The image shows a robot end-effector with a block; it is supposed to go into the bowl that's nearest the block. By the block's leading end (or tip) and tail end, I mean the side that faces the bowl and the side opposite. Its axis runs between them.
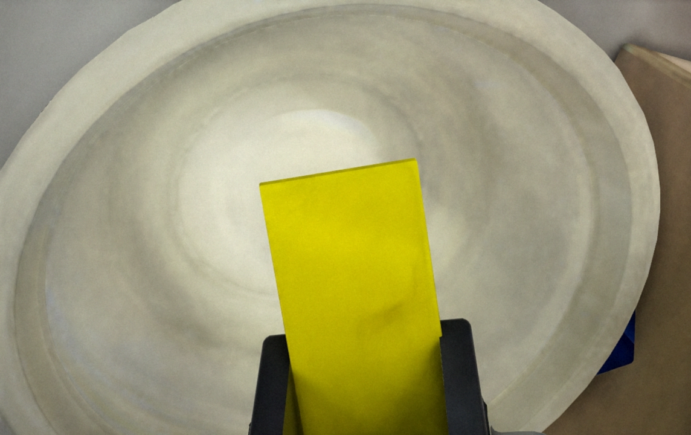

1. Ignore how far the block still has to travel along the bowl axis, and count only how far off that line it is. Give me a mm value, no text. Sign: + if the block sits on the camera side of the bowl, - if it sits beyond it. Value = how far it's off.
12
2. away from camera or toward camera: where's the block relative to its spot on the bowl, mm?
toward camera, 12 mm
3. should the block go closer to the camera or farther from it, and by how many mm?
farther from the camera, 12 mm
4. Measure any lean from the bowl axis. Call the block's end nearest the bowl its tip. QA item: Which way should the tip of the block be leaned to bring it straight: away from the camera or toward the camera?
The tip should be leaned 4° toward the camera.
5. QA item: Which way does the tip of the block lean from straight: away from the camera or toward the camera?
The tip leans 4° away from the camera.
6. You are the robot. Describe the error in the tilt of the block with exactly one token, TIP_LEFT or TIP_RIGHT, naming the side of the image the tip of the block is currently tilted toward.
TIP_RIGHT
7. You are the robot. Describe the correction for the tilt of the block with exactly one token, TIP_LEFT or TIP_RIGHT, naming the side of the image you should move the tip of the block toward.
TIP_LEFT
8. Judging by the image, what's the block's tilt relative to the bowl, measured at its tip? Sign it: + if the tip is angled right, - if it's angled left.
6°
